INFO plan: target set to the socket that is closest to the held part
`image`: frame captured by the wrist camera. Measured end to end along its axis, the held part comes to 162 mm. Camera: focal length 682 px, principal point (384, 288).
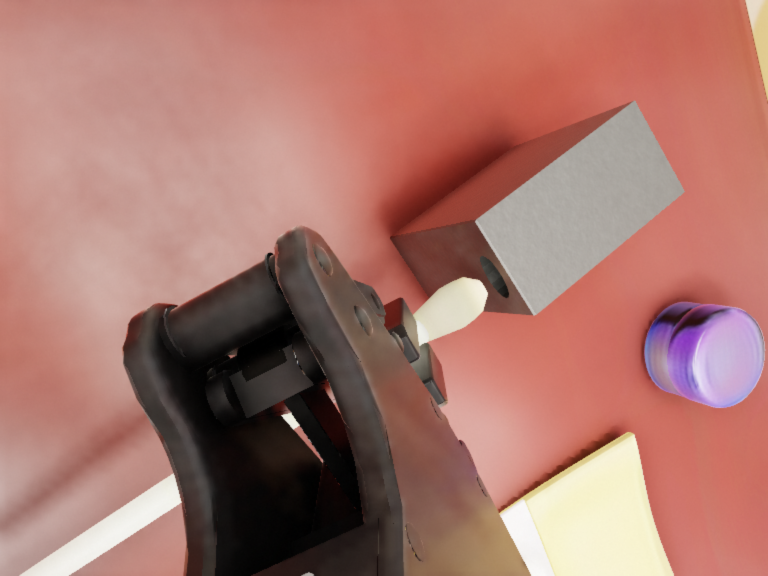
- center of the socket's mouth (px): (494, 277)
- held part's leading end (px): (483, 287)
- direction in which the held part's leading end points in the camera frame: [0.84, -0.54, 0.10]
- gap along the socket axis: 3.8 mm
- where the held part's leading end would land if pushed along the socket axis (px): (495, 278)
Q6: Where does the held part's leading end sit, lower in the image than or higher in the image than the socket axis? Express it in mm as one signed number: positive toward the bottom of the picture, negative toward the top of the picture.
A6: 0.2
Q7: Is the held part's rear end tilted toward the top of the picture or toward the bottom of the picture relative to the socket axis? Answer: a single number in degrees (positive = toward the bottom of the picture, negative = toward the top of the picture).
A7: -5
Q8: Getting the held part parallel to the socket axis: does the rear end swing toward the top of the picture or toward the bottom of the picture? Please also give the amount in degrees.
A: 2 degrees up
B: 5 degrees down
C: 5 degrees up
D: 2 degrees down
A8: B
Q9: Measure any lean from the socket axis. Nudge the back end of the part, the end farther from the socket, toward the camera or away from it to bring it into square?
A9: Toward the camera
